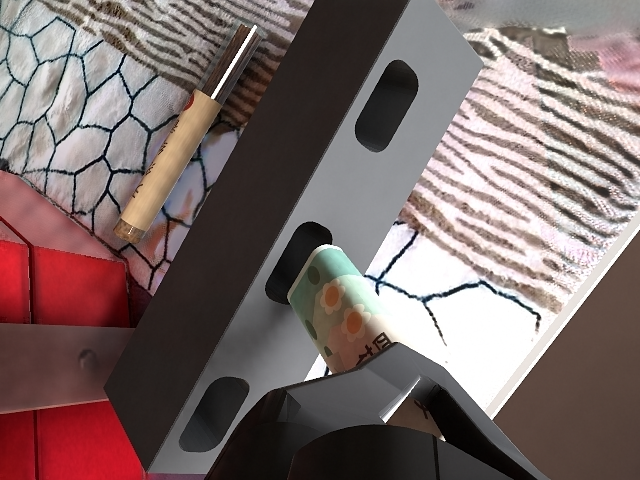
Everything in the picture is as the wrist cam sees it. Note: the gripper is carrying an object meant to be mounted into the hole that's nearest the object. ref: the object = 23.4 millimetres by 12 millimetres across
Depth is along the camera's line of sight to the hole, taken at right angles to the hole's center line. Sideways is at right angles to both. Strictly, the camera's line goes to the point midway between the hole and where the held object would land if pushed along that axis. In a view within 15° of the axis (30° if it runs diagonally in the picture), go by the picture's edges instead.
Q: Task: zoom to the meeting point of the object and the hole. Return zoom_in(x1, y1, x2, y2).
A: zoom_in(150, 100, 530, 480)
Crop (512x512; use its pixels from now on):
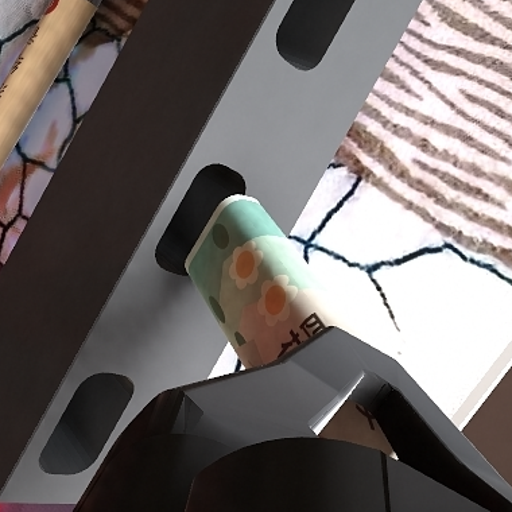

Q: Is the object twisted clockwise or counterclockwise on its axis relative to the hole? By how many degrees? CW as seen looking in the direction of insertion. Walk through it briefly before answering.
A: Across its leading end, its midline runs from [197, 273] to [245, 194]
Matched to the hole, that would run from [190, 271] to [252, 196]
So it's rolled about 11° counterclockwise
So: counterclockwise, 11 deg

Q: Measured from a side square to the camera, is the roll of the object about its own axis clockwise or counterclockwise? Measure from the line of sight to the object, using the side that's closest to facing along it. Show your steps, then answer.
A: Across its leading end, its midline runs from [197, 273] to [245, 194]
Square to the camera, that would run from [179, 263] to [262, 206]
So it's rolled about 33° counterclockwise
So: counterclockwise

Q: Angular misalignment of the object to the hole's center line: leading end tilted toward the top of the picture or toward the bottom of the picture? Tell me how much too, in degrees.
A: up, 14 deg

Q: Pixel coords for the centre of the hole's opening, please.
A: [201, 220]

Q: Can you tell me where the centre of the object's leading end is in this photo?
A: [220, 234]

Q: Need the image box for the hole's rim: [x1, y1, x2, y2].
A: [155, 163, 245, 276]

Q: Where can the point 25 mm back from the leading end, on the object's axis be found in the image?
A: [271, 307]

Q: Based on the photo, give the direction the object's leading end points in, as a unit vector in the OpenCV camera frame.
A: [-0.43, -0.56, 0.71]

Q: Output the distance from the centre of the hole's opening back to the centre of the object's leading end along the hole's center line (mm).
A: 7.8 mm

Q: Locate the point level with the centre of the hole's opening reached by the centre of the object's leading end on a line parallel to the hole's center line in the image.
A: [202, 221]

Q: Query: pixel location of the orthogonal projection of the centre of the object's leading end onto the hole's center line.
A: [220, 234]
